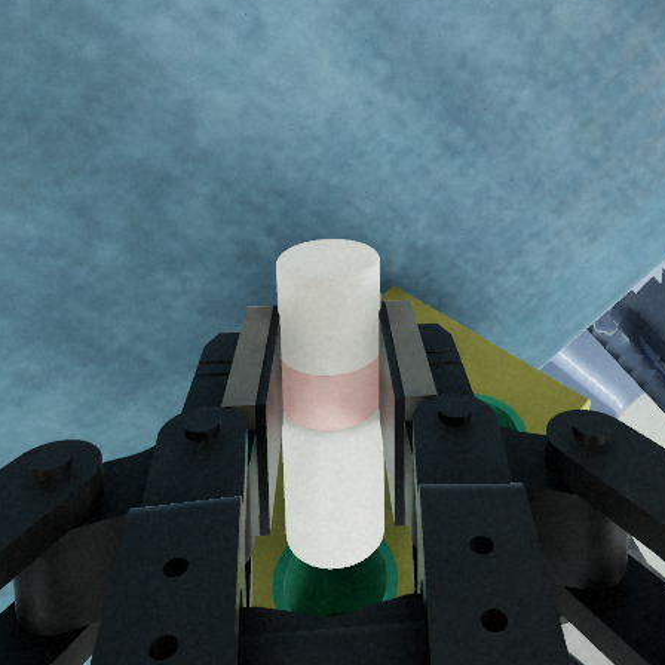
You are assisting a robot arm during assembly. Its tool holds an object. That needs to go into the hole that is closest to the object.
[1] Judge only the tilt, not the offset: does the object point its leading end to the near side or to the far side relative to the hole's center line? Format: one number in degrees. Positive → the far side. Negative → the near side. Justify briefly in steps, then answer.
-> Leading end at (335, 532)
50 mm back along its center line: (329, 305)
If it were straight, that would be at (328, 344)
The difference has a component of 45.0 px to the far side
At about 3.74 px/mm, that's 45.0 / 3.74 = 12.0 mm
Its rear end leans asin(12.0 / 50) = 14° that way, so its leading end points to the near side
So: -14
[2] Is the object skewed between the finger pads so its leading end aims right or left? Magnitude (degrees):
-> right, 1°
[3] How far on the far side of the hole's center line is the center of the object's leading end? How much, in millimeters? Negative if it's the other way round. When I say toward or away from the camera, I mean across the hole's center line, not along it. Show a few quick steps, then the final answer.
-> Leading end at (335, 532), hole at (335, 578)
Gap along the axis ≈ 14.2 mm
Pushed straight in, it lands at (337, 577)
Its miss has a component of 0.8 px to the far side
Scale that way ≈ 4.67 px/mm
Offset = 0.8 / 4.67 = 0.2 mm
So: 0.2
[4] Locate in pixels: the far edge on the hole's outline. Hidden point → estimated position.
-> (333, 529)
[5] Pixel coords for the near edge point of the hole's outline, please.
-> (337, 633)
